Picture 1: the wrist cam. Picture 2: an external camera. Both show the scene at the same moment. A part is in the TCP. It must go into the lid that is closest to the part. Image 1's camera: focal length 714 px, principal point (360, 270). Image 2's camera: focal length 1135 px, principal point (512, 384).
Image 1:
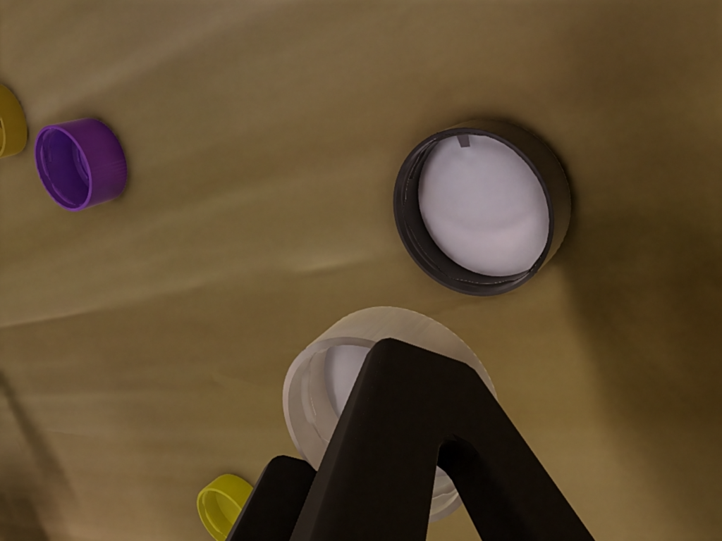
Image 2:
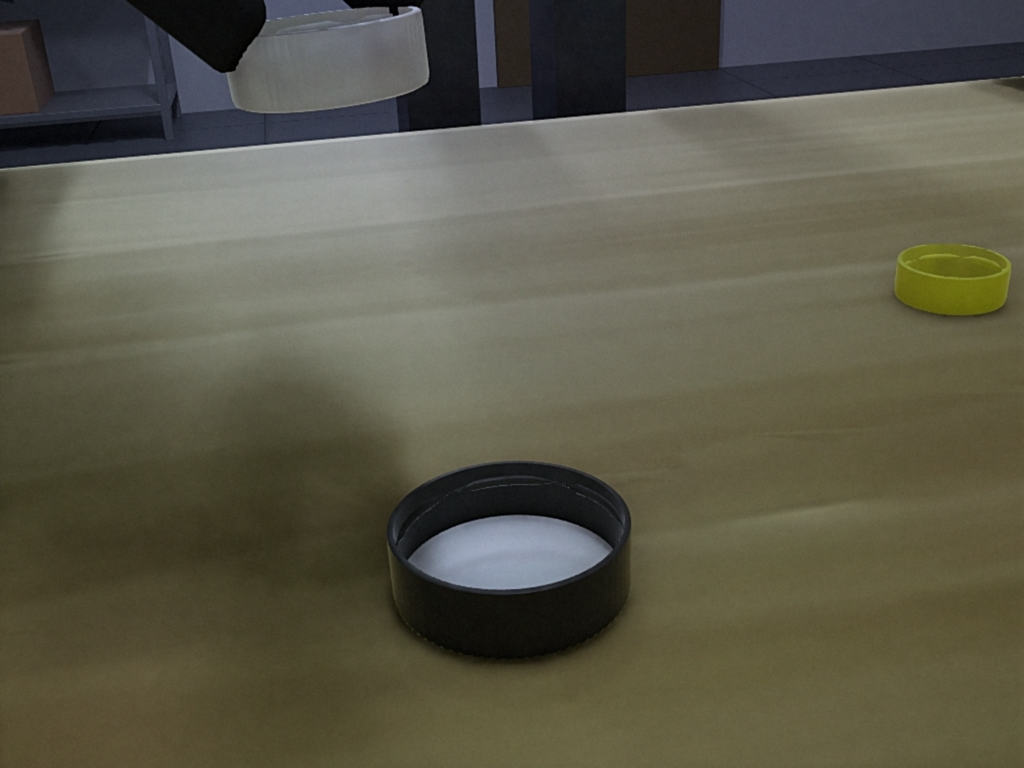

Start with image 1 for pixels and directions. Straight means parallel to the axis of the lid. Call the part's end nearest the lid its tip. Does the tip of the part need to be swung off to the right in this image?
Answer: Yes.
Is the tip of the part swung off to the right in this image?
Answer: No.
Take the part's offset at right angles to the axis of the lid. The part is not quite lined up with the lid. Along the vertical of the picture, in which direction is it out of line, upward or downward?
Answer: Downward
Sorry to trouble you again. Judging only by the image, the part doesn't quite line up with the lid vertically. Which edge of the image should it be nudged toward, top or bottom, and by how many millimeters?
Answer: Top, 2.0 mm
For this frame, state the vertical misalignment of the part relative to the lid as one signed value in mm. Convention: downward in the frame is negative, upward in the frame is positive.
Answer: -2.0 mm
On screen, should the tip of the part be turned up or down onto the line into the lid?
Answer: down
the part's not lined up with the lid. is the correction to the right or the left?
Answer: to the left
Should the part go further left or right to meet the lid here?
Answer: left
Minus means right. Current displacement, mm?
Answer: -24.4 mm
